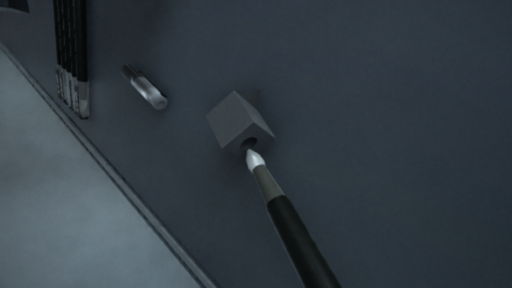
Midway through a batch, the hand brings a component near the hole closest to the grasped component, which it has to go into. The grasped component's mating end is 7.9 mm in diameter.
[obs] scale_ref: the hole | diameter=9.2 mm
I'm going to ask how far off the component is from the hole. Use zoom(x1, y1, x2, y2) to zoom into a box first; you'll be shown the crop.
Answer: zoom(210, 100, 310, 200)
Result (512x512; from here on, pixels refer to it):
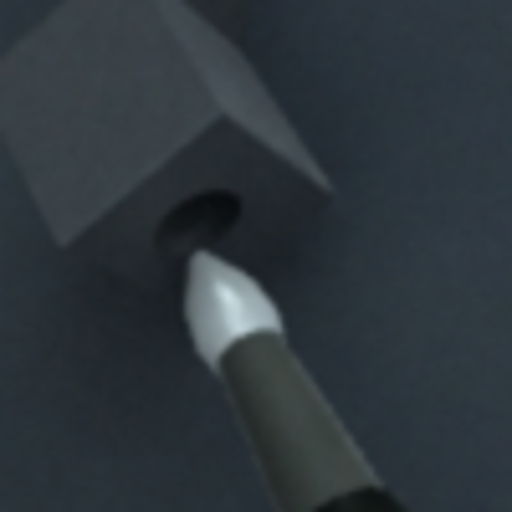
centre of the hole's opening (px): (197, 223)
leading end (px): (198, 259)
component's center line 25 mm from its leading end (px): (306, 459)
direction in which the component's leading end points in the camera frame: [-0.38, -0.64, 0.67]
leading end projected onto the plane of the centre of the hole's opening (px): (189, 243)
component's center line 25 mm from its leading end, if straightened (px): (322, 478)
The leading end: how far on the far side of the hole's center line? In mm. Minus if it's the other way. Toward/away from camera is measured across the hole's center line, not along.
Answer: 2
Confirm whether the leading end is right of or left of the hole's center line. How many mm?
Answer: left, 2 mm
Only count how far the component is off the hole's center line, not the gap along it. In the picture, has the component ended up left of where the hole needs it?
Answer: Yes
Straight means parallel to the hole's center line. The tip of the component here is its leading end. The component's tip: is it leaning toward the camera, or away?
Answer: away
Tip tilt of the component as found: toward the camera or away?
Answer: As found, the tip is tilted 10° away from the camera.
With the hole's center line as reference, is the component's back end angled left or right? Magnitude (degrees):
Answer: left, 1 degree
